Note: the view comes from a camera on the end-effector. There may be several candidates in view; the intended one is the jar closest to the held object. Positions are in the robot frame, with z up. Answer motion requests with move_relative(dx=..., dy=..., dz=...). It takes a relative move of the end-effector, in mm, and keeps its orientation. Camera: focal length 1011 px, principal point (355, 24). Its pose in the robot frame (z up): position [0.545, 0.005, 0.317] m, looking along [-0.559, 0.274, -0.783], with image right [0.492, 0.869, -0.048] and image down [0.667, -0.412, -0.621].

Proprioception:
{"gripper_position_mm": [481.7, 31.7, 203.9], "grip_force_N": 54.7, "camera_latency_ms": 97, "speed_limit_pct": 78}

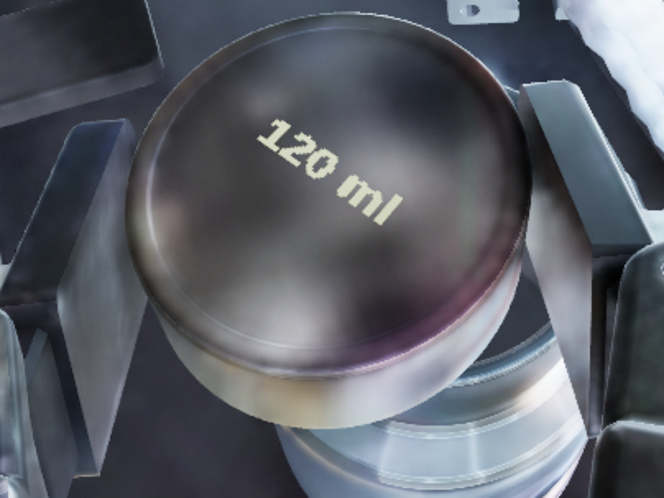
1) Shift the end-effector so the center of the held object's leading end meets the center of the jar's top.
move_relative(dx=2.2, dy=14.1, dz=-3.3)
